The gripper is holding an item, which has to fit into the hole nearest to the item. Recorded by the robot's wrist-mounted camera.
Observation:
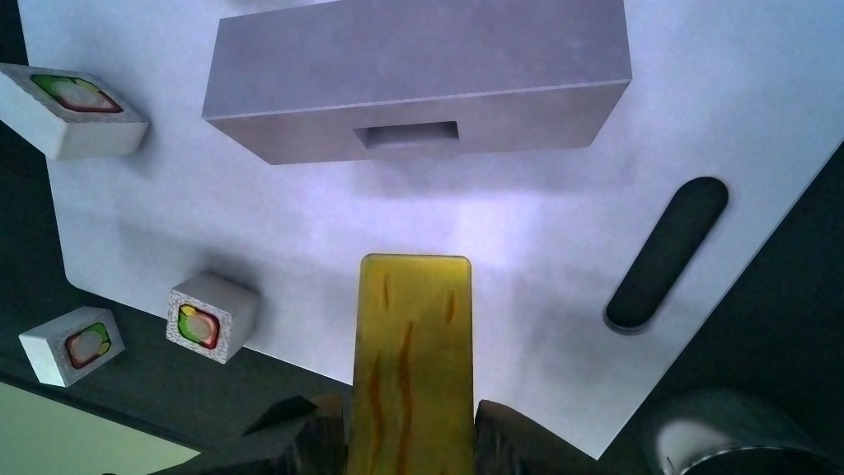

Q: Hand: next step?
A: Swing the item's tail end 2° further from the camera, pivoting on its leading end. Turn it 14° anticlockwise, as seen from its tail end. Move the item 3 mm to the left and 2 mm nearer to the camera. Then slide it straight in.
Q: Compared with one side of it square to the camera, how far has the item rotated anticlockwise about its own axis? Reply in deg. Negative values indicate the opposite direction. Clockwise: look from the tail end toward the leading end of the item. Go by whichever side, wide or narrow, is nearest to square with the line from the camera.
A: -2
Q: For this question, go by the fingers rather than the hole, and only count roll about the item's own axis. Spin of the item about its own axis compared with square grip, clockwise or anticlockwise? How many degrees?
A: 5° clockwise
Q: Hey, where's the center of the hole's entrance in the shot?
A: (407, 136)
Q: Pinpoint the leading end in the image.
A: (416, 257)
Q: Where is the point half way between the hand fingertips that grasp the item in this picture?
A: (412, 421)
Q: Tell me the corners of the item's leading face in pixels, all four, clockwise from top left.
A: (362, 251), (470, 255), (462, 263), (366, 260)
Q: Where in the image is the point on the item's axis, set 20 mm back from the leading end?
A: (413, 343)
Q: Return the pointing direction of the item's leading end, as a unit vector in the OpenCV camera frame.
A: [0.02, -0.97, 0.25]
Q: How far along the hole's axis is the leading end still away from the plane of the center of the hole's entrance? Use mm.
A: 32 mm
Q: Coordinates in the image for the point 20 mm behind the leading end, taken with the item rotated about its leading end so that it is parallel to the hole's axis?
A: (413, 342)
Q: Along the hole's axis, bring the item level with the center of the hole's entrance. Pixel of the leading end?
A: (420, 140)
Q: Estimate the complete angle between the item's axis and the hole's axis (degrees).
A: 2
